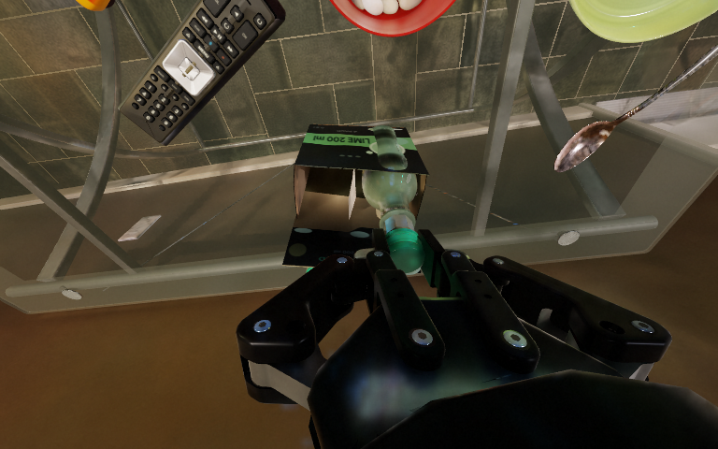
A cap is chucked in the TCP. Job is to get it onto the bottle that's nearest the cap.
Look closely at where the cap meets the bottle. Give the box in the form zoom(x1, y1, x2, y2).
zoom(350, 180, 450, 280)
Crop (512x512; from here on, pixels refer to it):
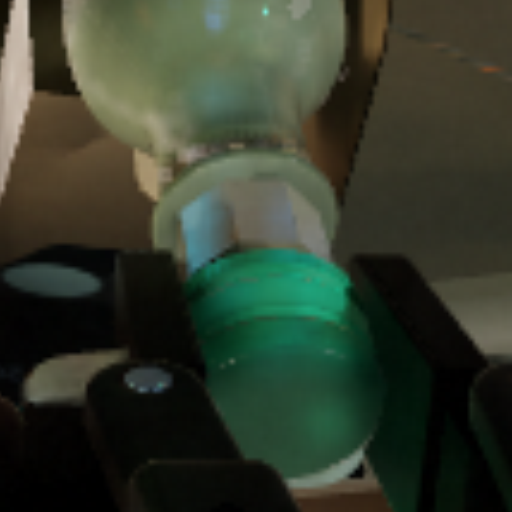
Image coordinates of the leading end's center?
(261,322)
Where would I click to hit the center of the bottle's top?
(259,296)
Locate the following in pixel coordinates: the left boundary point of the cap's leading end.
(162,340)
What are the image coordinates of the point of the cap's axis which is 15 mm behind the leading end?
(278,410)
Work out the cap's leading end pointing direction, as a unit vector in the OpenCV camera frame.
[-0.01, -0.65, 0.76]
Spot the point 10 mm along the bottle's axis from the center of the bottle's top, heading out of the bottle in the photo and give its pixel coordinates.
(270,349)
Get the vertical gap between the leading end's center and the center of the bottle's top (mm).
6.5 mm
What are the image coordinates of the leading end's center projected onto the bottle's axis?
(266,330)
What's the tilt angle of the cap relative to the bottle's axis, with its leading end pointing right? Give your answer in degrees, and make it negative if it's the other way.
0
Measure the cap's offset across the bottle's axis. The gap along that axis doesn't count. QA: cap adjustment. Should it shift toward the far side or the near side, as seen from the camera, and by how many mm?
Far side, 1.7 mm
